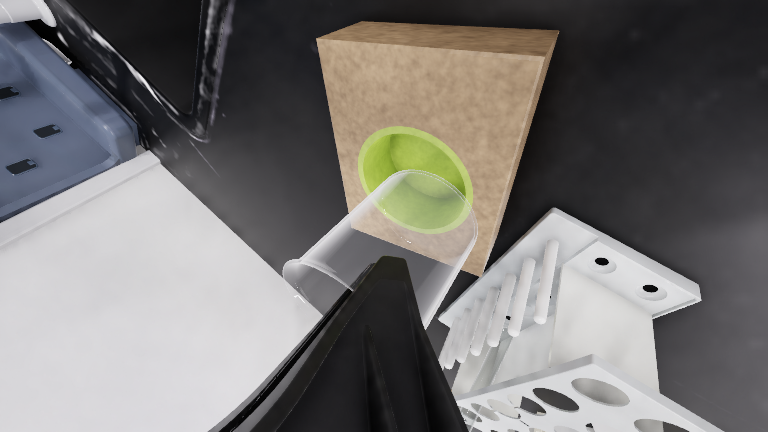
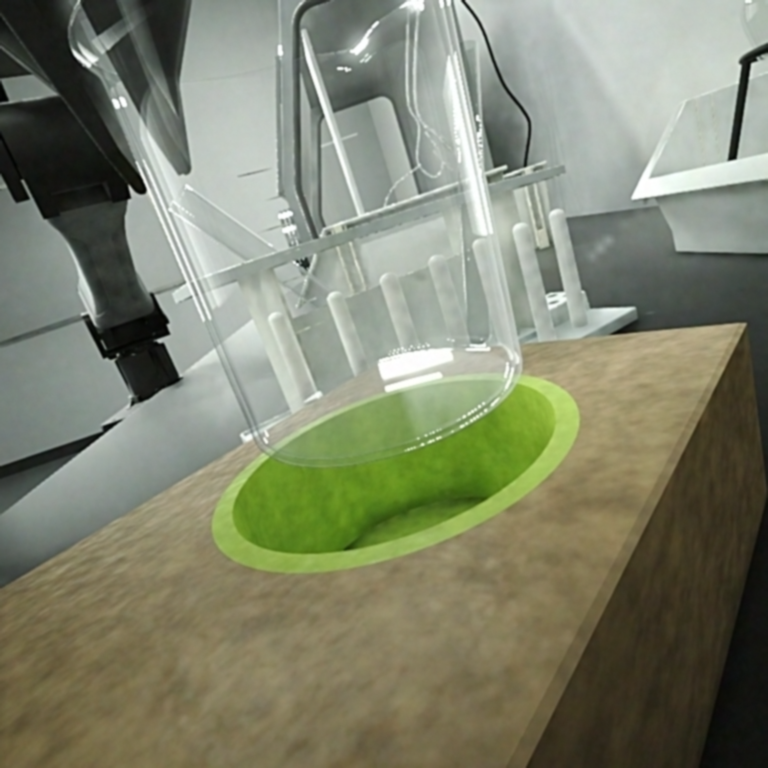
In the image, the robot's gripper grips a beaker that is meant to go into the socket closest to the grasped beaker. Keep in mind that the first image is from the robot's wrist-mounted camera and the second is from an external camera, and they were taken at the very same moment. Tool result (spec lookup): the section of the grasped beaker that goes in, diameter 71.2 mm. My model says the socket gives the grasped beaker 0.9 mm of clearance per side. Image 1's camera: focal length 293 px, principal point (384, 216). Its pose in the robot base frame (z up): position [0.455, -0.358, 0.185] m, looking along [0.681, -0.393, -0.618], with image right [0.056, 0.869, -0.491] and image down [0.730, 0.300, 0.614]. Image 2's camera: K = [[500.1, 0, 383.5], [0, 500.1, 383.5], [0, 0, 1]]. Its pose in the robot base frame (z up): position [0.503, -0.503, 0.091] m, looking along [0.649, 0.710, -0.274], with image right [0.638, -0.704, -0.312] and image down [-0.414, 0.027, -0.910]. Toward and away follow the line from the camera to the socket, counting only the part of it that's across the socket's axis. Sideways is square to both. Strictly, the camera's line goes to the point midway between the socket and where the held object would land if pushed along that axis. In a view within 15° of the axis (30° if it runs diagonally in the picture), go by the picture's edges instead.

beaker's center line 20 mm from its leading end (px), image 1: (411, 233)
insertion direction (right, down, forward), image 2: [0.31, 0.91, 0.27]
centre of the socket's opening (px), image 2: (388, 445)
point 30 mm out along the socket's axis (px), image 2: (344, 320)
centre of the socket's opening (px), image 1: (410, 186)
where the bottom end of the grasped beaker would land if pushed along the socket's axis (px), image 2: (392, 411)
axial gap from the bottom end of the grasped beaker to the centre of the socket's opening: 3.9 mm
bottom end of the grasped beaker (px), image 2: (387, 398)
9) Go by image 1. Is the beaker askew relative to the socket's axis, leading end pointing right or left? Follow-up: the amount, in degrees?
4.1 deg right
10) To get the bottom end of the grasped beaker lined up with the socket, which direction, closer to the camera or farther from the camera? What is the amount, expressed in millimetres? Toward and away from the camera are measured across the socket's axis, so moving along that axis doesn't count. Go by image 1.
9.4 mm closer
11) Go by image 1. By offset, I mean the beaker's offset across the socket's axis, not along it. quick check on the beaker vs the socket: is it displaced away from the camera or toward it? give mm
away from the camera, 9.4 mm
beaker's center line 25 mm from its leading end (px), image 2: (360, 308)
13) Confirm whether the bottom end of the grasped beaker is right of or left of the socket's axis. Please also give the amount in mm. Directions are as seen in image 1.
19.7 mm right
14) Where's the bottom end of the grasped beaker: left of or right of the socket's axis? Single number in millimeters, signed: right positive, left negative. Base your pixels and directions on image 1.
+19.7
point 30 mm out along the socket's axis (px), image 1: (388, 214)
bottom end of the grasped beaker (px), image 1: (426, 215)
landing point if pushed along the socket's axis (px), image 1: (429, 211)
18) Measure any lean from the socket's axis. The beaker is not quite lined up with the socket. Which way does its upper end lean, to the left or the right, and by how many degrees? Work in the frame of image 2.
To the right, 1.7°
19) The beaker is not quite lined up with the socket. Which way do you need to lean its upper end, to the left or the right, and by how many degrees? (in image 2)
To the left, 1.7°
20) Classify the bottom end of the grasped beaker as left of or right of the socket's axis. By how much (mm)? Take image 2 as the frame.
3.5 mm right
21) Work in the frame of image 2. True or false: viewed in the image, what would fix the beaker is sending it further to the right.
False
